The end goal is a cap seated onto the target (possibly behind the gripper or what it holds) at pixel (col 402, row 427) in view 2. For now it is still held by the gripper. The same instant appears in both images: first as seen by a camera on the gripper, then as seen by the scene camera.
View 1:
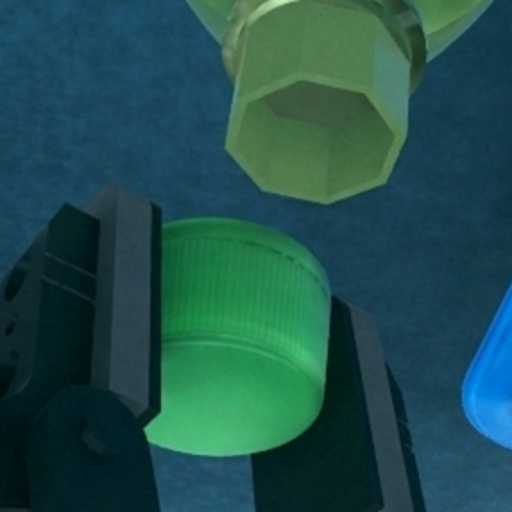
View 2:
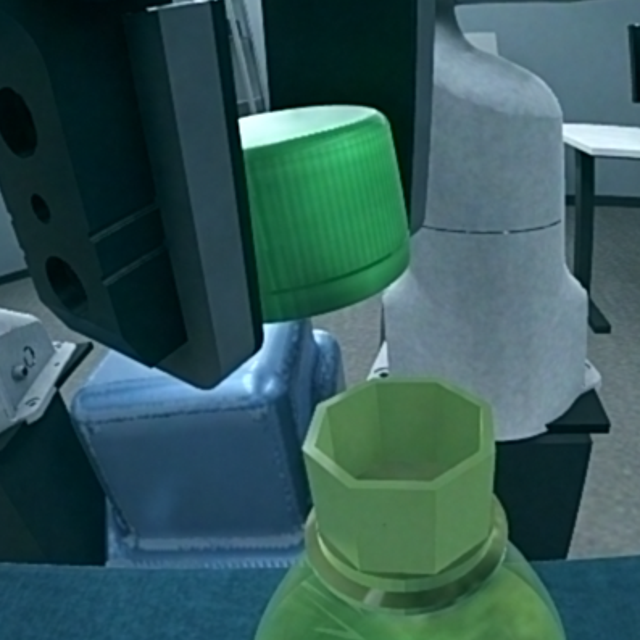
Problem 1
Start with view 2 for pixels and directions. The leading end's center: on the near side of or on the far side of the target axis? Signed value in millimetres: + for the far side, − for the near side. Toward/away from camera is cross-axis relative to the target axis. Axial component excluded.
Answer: 11.6
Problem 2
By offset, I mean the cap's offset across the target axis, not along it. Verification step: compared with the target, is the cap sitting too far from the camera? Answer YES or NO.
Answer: YES
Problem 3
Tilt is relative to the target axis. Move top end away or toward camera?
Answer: away
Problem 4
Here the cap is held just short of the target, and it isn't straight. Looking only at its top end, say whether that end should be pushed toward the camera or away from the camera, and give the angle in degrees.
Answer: Away from the camera, 3°
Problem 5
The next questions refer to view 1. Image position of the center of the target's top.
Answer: (316, 140)
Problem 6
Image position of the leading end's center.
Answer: (218, 290)
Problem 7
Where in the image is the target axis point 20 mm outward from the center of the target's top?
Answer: (304, 251)
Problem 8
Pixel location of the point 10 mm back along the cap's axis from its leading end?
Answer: (213, 350)
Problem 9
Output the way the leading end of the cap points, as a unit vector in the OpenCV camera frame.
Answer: [0.07, -0.81, 0.58]
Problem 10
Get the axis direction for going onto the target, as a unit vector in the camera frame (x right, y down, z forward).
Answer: [0.13, -0.80, 0.58]
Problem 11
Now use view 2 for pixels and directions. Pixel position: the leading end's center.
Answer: (289, 267)
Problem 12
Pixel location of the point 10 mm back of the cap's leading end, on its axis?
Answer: (273, 193)
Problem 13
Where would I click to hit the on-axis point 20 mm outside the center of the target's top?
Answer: (388, 276)
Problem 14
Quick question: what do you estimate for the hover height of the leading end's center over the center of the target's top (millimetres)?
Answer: 18.7
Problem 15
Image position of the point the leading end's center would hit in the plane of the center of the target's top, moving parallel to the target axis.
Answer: (312, 389)
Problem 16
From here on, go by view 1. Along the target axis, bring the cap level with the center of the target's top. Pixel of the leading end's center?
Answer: (233, 191)
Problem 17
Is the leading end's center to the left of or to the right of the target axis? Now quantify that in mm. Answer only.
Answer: 10.6 mm left
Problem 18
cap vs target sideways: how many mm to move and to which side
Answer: 10.6 mm, right
